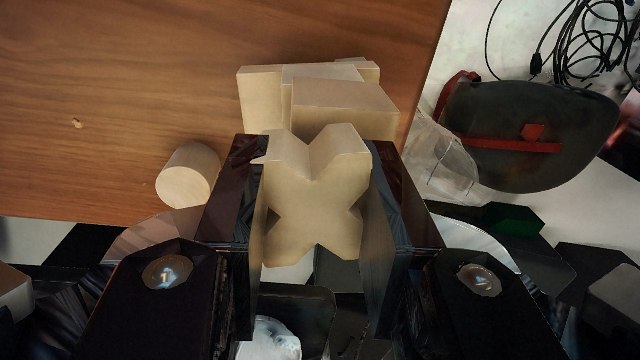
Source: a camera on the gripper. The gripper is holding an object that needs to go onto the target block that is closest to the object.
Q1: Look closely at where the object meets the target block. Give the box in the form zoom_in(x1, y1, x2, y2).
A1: zoom_in(120, 0, 460, 340)
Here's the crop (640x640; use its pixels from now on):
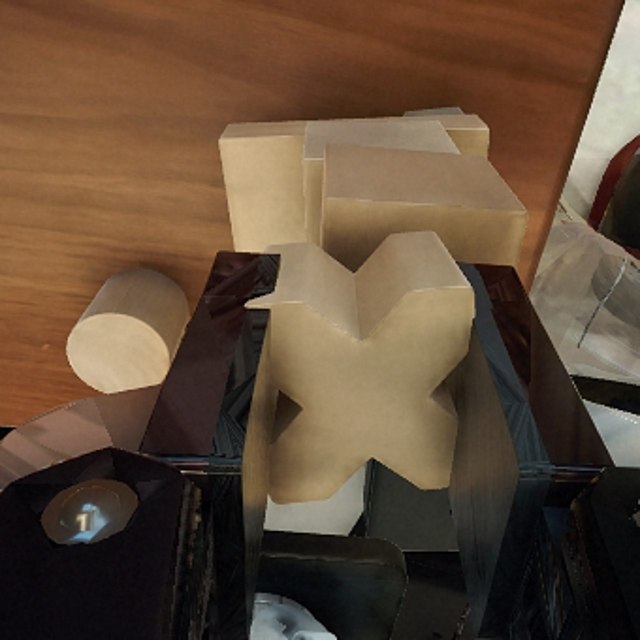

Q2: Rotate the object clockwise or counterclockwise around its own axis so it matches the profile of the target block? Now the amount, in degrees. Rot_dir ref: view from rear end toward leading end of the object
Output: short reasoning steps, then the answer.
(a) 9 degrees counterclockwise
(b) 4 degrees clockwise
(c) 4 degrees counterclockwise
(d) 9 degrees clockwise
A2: Across its leading end, its midline runs from (275, 327) to (440, 311)
Matched to the target block, that would run from (274, 314) to (440, 324)
So it's rolled about 9° counterclockwise
Final answer: d

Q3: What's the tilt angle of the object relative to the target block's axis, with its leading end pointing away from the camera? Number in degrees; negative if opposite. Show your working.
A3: If it were straight, the object would be seen about 30° from end-on
It's seen about 21° from end-on
Its rear end leans 30 - 21 = 9° toward the camera, so its leading end points away from the camera
Final answer: 9

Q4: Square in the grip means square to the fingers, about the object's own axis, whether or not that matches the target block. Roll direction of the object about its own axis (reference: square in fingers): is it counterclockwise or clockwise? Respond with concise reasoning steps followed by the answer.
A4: Across its leading end, its midline runs from (275, 327) to (440, 311)
Square in the fingers, that would run from (274, 315) to (440, 323)
So it's rolled about 9° counterclockwise
Final answer: counterclockwise

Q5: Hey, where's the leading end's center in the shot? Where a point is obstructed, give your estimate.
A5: (358, 319)

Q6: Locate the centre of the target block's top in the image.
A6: (416, 296)

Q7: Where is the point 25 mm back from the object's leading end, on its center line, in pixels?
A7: (366, 402)

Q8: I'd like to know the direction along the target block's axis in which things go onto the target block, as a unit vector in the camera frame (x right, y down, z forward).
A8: [-0.07, -0.52, 0.85]

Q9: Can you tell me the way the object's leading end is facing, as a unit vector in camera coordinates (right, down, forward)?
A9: [-0.06, -0.38, 0.92]

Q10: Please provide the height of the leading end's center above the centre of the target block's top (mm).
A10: 5.4 mm

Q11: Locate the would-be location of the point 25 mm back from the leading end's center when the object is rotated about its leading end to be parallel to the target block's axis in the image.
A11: (368, 433)

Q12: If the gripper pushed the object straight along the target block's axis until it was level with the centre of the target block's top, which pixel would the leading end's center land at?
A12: (356, 301)

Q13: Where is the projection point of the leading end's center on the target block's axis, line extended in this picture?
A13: (421, 314)
